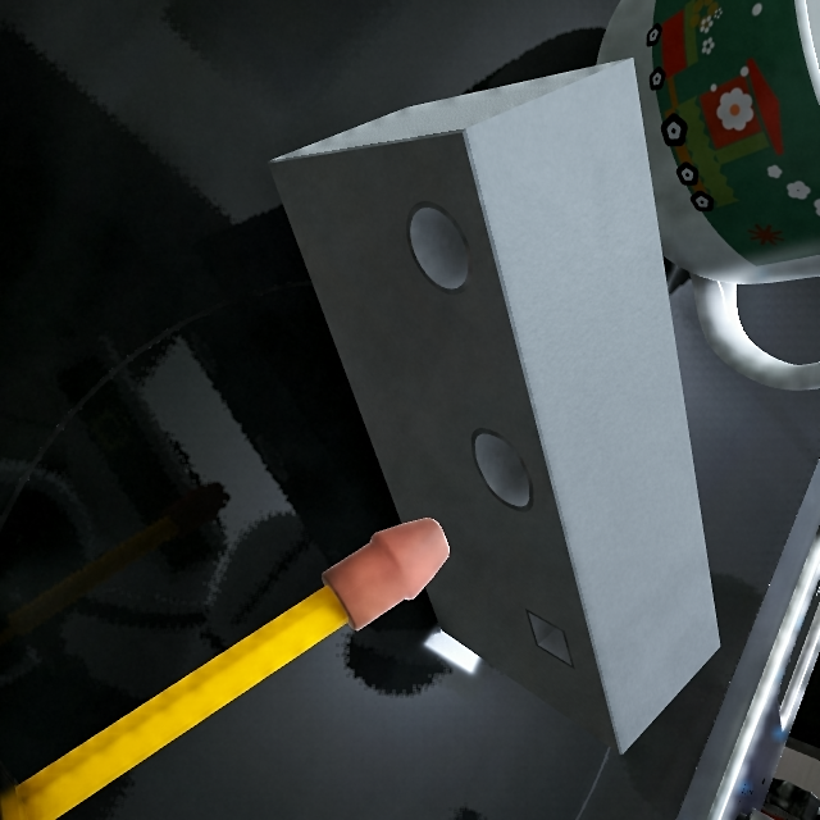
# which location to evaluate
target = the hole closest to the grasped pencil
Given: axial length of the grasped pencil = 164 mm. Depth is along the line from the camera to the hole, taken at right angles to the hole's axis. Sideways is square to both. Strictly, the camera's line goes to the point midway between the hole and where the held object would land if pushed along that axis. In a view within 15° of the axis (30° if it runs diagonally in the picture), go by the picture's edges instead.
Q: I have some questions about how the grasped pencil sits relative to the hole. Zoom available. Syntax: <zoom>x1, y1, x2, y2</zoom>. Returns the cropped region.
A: <zoom>170, 260, 680, 770</zoom>
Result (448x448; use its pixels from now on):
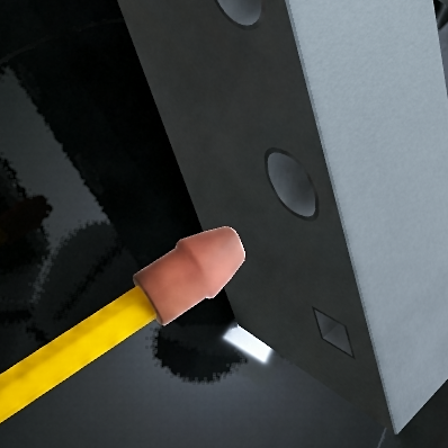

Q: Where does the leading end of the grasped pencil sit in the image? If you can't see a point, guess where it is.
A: (237, 241)

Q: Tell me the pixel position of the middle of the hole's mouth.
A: (290, 184)

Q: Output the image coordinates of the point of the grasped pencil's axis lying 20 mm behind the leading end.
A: (157, 294)

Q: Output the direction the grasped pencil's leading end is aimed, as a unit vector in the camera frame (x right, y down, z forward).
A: [0.82, -0.48, 0.32]

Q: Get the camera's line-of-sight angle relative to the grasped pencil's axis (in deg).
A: 75°

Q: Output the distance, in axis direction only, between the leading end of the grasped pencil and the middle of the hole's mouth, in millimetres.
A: 20.0 mm

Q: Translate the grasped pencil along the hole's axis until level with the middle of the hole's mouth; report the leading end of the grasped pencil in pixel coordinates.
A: (303, 191)

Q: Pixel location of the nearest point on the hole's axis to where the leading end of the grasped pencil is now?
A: (225, 233)

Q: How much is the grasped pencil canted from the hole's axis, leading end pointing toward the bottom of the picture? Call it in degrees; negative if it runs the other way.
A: 3

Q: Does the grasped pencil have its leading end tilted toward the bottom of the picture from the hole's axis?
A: yes

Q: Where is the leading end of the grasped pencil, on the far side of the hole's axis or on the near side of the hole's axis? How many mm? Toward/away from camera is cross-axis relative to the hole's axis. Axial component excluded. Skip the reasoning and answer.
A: near side, 2.7 mm

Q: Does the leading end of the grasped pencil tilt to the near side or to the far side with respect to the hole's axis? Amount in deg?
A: near side, 8°

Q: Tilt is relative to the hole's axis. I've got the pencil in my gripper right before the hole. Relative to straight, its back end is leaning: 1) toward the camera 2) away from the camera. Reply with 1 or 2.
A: 2
